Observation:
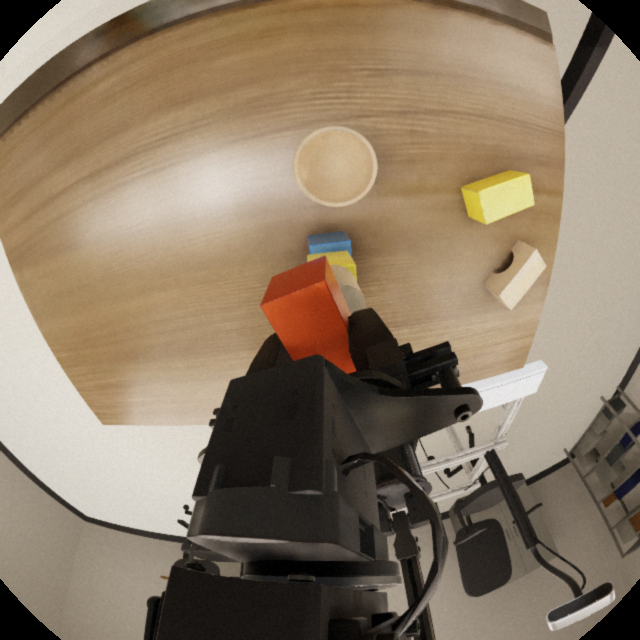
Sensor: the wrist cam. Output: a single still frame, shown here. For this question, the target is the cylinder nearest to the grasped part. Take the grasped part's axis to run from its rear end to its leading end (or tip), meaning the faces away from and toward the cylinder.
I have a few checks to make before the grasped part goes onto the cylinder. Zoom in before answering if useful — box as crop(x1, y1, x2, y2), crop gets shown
crop(250, 230, 410, 390)
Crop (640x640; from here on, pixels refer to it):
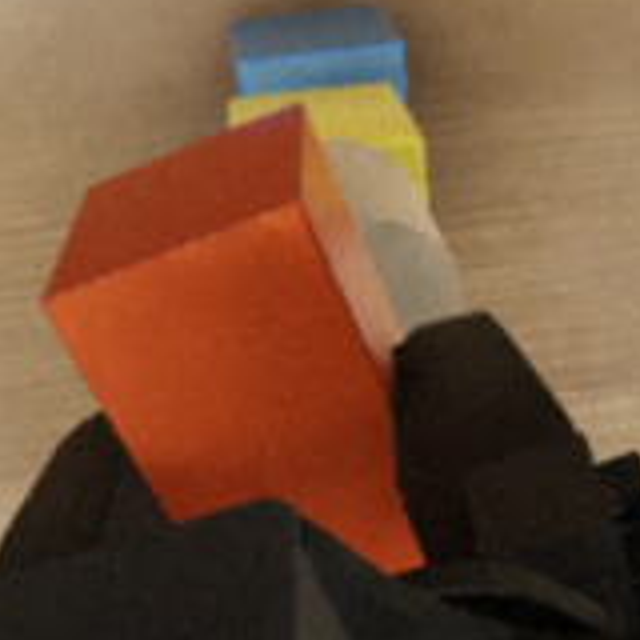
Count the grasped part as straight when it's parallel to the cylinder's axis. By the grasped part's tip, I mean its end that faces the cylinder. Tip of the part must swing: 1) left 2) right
1
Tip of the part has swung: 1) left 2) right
2
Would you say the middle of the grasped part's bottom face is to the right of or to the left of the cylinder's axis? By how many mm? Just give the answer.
9.7 mm left
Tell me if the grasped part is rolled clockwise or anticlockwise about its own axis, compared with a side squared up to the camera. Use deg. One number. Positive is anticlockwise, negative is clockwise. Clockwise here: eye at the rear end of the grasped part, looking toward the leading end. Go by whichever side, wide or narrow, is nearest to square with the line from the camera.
23
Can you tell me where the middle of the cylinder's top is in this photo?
x=357, y=317
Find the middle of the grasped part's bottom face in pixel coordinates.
x=288, y=343
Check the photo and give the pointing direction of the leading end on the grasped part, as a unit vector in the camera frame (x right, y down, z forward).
[0.01, -0.53, 0.85]
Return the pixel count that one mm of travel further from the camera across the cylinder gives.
6.4
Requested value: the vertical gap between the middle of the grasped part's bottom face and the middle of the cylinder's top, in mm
3.5
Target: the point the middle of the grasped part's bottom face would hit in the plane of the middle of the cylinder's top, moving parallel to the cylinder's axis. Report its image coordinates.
x=285, y=330
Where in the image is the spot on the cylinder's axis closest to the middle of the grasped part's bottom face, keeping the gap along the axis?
x=360, y=330
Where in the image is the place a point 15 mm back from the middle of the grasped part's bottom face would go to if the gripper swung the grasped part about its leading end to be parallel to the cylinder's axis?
x=299, y=405
